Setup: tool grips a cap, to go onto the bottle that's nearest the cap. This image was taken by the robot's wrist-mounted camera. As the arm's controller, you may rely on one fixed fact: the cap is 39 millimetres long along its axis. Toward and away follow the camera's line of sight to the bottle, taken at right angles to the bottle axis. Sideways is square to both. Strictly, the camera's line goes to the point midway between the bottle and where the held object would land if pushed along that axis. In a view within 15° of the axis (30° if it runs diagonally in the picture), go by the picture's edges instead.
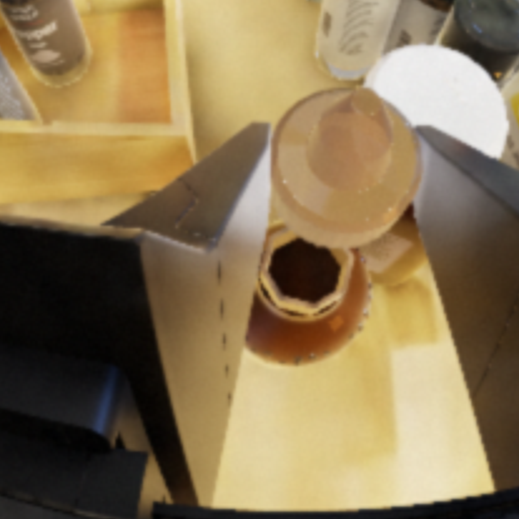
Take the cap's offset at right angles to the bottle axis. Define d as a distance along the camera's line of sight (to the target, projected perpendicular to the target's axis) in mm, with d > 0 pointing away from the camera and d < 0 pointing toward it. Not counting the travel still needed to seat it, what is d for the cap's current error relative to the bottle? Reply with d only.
11.8

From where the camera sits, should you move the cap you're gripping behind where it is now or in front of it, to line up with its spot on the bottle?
In front

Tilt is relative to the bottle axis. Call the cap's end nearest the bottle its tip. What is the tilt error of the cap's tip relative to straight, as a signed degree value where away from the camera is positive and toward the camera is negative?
+5°

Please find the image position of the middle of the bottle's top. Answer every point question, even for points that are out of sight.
(308, 263)

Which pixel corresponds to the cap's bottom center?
(338, 181)

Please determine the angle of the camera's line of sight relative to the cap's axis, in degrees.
19°

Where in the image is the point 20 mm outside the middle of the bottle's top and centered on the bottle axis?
(316, 243)

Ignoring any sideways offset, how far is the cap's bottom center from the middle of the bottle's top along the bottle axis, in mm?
Unclear from nearly end-on: about 25 to 40 mm. A side view would help.

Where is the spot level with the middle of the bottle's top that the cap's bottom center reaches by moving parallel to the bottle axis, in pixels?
(321, 223)

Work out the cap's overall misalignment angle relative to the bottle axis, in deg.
5°
